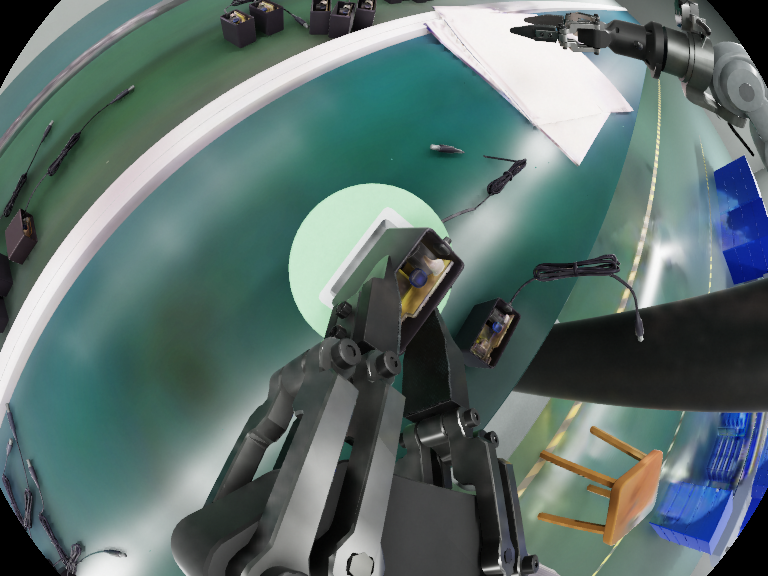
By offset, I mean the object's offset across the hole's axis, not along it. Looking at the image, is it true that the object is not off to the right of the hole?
Yes
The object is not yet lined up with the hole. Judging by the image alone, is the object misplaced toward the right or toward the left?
Toward the left
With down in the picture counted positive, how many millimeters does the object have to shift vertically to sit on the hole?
-4 mm
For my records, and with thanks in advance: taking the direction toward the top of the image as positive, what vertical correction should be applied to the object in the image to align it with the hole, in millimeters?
+4 mm
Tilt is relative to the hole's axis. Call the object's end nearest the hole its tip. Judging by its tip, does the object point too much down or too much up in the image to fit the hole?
up
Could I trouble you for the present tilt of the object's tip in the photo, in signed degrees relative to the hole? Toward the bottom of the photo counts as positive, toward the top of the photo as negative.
-2°
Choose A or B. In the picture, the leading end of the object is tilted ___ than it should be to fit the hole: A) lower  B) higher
B
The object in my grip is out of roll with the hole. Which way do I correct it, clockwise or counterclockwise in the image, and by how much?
Counterclockwise, by 2°.
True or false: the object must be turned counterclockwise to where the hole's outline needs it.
True
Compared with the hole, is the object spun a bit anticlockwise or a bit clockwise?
clockwise
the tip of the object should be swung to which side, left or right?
right
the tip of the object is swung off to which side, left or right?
left
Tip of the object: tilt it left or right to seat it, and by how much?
Right by 9°
